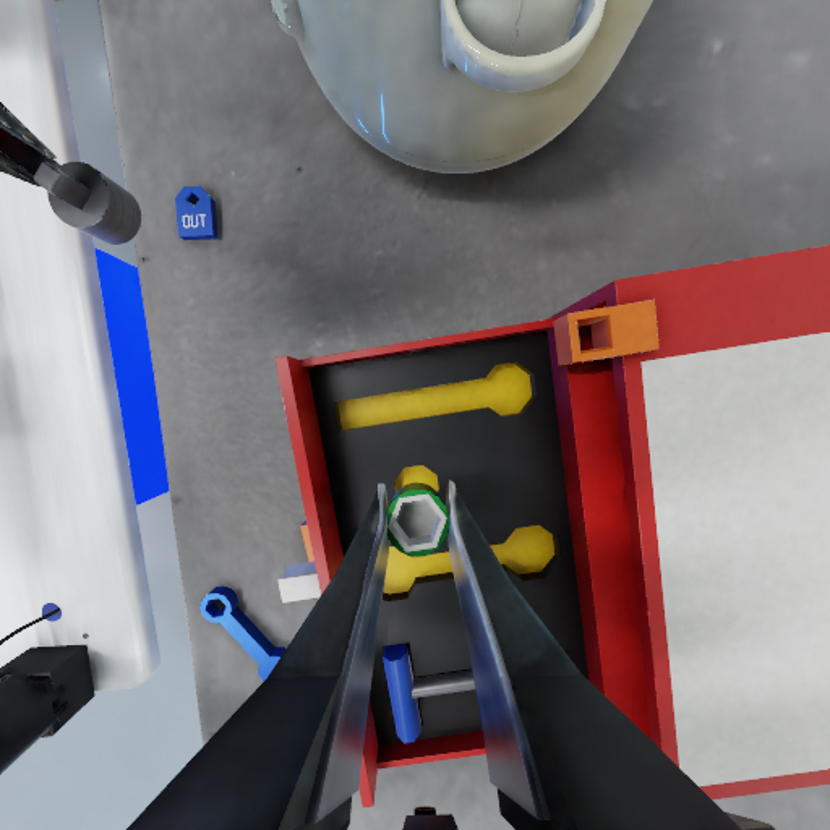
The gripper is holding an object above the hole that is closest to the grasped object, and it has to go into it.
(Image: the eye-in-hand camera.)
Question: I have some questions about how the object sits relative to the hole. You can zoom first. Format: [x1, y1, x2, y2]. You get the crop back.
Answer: [340, 400, 510, 570]
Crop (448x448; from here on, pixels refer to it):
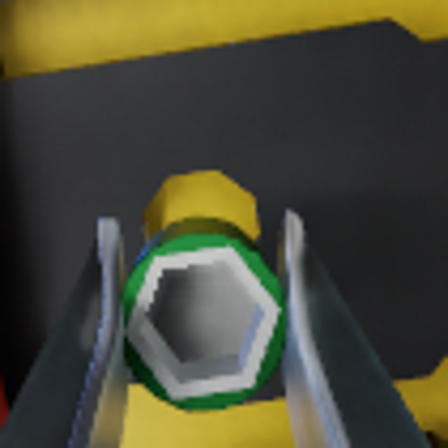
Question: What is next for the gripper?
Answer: Tilt the object's tail end 13° away from the viewer, pivoting on its leading end. Move the object 4 mm away from the viewer. Then guide it straight in.
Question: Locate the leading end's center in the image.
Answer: (201, 285)
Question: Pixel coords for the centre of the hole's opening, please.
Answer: (201, 229)
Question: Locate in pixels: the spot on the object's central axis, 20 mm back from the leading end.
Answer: (202, 314)
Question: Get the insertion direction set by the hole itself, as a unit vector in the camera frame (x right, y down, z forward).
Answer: [0.00, -0.08, 1.00]
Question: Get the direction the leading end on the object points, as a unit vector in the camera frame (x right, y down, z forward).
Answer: [0.00, 0.14, 0.99]
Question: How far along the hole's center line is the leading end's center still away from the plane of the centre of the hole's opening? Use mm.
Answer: Hard to tell from this far: probably 28 to 45 mm. A closer look would settle it.
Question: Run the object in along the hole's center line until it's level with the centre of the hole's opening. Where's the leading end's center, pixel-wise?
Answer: (200, 211)
